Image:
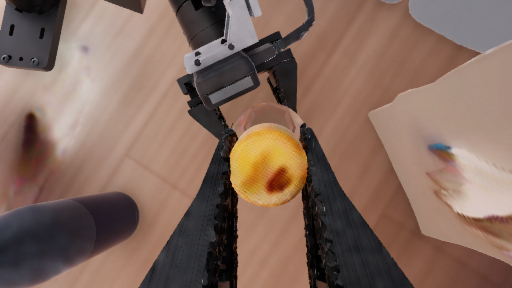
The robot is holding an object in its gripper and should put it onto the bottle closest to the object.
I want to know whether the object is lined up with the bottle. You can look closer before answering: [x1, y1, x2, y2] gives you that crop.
[180, 90, 360, 270]
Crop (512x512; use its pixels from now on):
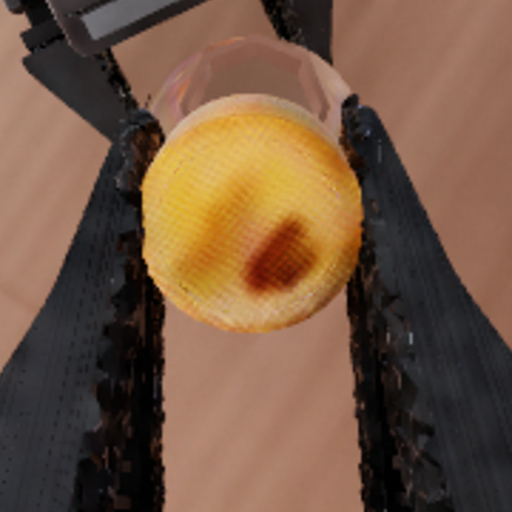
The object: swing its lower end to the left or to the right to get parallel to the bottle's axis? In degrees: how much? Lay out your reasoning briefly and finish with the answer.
Lower end at (250, 191)
10 mm back along its center line: (250, 209)
If it were straight, that would be at (250, 189)
The difference has a component of 0.6 px to the left
At about 6.75 px/mm, that's 0.6 / 6.75 = 0.1 mm
Its tail end leans asin(0.1 / 10) = 1° that way, so its lower end points to the right
Final answer: 1° left
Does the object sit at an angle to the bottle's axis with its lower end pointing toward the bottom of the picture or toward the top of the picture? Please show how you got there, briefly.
Lower end at (250, 191)
10 mm back along its center line: (250, 209)
If it were straight, that would be at (250, 189)
The difference has a component of 20.4 px toward the bottom of the picture
At about 6.76 px/mm, that's 20.4 / 6.76 = 3.0 mm
Its tail end leans asin(3.0 / 10) = 17° that way, so its lower end points toward the top of the picture
Final answer: Up
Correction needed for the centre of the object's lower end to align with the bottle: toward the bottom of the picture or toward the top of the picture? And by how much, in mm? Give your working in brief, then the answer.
Lower end at (250, 191), bottle at (254, 106)
Gap along the axis ≈ 10.6 mm
Pushed straight on, it lands at (251, 193)
Its miss has a component of 86.9 px toward the bottom of the picture
Scale that way ≈ 5.63 px/mm
Offset = 86.9 / 5.63 = 15.4 mm
Final answer: 15.4 mm up
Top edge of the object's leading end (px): (250, 92)
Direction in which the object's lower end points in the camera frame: [0.06, -0.22, 0.97]
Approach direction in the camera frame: [0.05, 0.08, 1.00]
